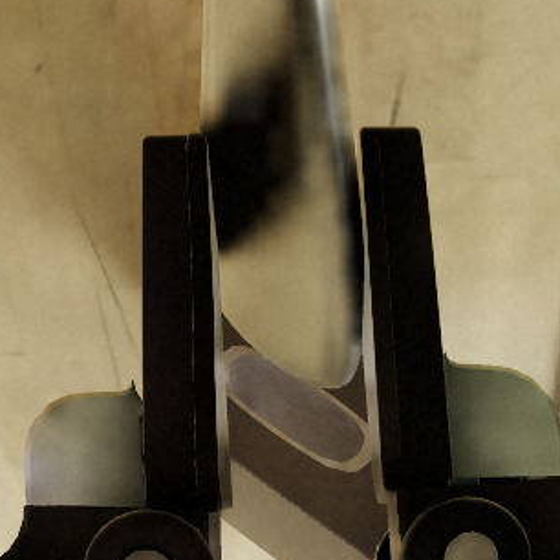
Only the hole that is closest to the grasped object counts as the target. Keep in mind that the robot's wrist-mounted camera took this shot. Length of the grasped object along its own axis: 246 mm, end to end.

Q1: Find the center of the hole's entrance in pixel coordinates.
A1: (293, 406)
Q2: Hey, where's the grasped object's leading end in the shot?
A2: (286, 357)
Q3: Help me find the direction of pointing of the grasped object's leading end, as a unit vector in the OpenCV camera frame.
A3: [0.02, 0.57, 0.82]
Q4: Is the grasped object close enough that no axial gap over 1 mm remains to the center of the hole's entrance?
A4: no
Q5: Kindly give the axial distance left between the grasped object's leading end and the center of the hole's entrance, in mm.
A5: 29.6
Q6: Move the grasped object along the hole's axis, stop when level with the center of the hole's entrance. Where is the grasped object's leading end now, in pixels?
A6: (294, 438)
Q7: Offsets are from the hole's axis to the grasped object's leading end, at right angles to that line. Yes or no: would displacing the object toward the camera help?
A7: No
